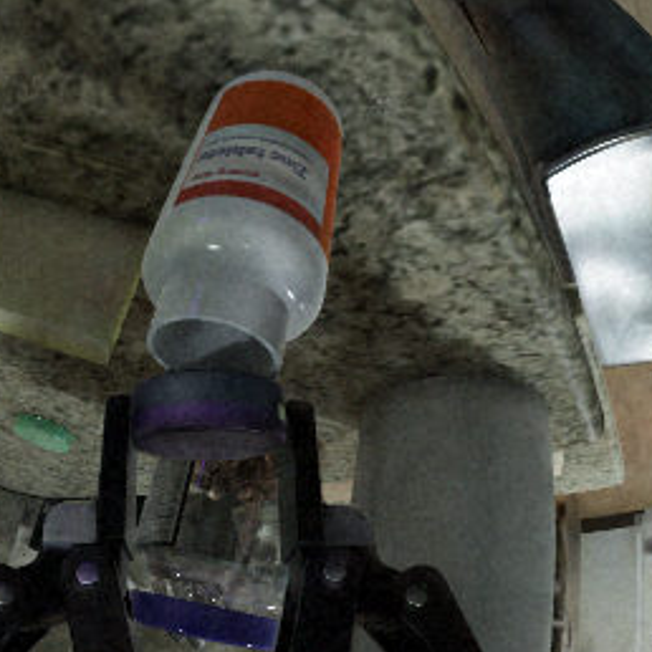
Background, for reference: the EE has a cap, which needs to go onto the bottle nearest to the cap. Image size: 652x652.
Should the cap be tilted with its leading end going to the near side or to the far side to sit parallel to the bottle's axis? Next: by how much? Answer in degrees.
far side, 7 deg
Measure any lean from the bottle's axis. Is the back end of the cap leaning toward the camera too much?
No
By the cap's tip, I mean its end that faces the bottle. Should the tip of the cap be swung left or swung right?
It should be swung right.
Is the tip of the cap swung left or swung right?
It's swung left.
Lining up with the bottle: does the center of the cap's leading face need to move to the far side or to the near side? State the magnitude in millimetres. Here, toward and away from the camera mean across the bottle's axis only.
near side, 9.8 mm
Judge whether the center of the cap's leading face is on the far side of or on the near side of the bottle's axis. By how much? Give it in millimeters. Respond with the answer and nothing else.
far side, 9.8 mm
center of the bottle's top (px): (212, 356)
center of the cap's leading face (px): (207, 395)
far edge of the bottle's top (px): (205, 386)
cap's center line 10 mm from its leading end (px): (208, 432)
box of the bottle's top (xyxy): [147, 314, 281, 390]
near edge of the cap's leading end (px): (217, 367)
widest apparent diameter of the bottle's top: 138 px
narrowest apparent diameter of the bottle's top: 68 px
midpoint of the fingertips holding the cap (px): (207, 411)
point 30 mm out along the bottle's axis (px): (183, 470)
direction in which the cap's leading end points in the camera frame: [-0.03, -0.93, 0.37]
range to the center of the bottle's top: 12.7 cm
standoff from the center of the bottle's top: 5.8 mm
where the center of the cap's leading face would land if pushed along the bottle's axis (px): (212, 375)
